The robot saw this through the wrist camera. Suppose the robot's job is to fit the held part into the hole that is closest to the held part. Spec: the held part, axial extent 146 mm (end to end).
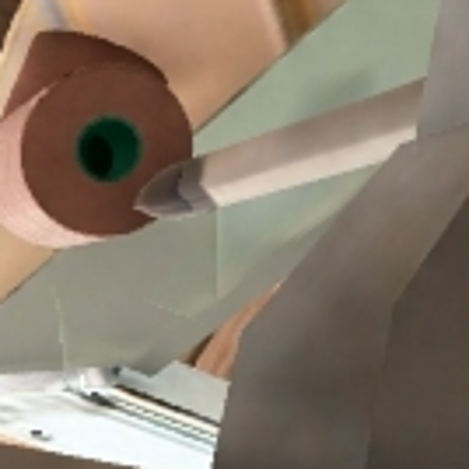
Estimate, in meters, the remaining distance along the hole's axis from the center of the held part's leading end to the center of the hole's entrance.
Hard to tell when looking along the axis: about 0.000 to 0.018 m. A look from the side would settle it.
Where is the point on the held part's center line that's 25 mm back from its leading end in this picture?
(204, 183)
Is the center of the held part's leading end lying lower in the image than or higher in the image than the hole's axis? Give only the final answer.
lower
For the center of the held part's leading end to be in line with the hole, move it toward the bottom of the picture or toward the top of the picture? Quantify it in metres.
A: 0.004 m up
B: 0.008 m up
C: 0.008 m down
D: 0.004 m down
B
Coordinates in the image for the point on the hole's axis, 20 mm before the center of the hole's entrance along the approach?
(142, 134)
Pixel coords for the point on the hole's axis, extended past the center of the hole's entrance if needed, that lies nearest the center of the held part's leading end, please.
(112, 147)
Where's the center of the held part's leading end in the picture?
(133, 205)
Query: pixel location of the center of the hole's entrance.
(109, 148)
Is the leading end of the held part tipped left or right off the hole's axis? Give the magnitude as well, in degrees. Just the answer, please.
8.4 degrees left
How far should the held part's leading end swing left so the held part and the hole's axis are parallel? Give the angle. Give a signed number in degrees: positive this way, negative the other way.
-8.4
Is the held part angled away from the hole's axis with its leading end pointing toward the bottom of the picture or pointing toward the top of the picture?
down
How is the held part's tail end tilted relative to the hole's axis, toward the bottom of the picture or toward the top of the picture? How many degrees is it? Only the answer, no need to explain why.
3.5 degrees up
